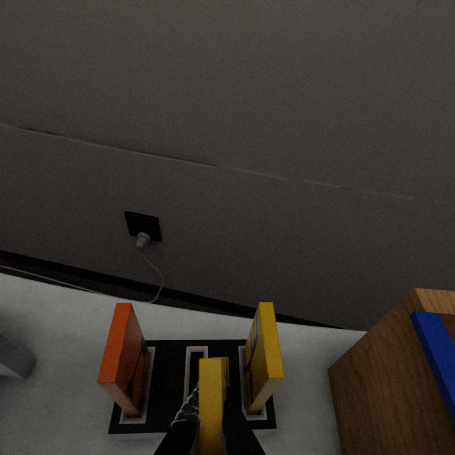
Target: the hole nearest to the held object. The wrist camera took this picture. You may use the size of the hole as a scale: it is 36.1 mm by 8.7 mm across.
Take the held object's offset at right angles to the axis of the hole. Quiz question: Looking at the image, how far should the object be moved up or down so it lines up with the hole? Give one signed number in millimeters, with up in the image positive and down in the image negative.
+6.0 mm
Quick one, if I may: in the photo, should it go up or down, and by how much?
Up, 6.0 mm
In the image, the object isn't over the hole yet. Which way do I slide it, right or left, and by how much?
Left, 16.4 mm
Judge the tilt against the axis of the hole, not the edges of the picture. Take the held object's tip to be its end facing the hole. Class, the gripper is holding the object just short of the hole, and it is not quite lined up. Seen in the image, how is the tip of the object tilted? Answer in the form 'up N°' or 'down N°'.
up 18°
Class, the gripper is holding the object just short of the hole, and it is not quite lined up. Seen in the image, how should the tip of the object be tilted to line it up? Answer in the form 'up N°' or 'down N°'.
down 18°
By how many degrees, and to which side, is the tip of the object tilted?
6° to the right
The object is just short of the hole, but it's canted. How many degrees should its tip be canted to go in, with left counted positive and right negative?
+6°
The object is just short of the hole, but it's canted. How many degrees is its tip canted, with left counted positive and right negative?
-6°
